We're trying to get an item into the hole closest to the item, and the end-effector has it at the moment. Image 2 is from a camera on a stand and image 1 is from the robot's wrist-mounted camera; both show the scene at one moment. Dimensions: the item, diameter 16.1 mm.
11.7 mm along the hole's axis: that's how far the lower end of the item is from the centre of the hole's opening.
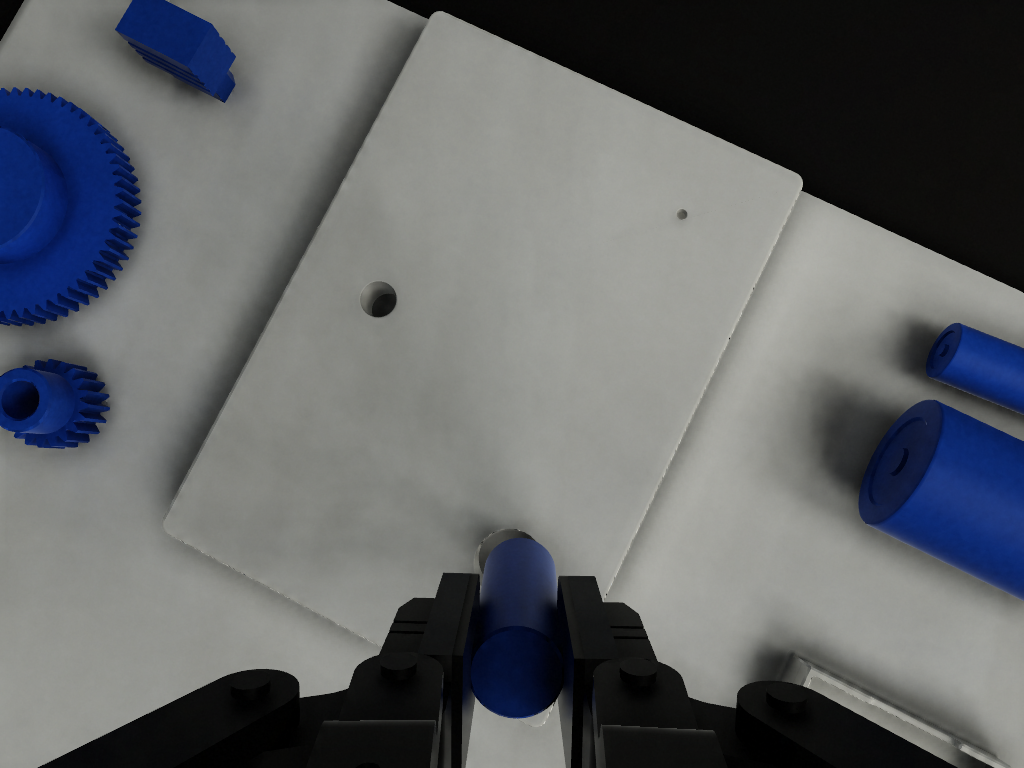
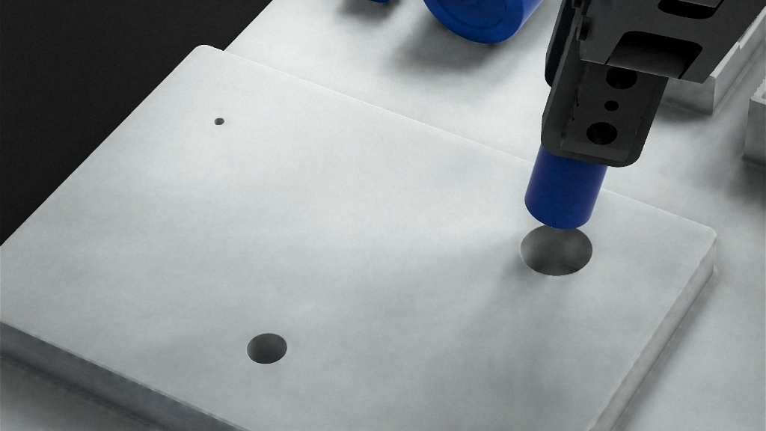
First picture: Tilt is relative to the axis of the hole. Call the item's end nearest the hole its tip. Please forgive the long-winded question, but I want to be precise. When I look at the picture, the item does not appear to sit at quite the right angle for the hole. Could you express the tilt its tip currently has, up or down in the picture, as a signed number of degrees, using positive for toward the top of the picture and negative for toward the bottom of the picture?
+12°
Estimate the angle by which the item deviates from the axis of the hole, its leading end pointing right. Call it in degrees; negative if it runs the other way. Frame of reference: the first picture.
-1
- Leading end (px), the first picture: [519, 571]
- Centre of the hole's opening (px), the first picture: [509, 564]
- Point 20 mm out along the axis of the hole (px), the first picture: [505, 575]
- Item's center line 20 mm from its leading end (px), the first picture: [518, 605]
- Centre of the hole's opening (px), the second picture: [556, 249]
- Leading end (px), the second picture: [557, 205]
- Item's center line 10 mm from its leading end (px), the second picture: [567, 175]
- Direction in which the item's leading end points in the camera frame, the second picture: [-0.17, 0.69, 0.70]
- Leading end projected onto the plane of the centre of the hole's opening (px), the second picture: [557, 240]
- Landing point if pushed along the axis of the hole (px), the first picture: [521, 565]
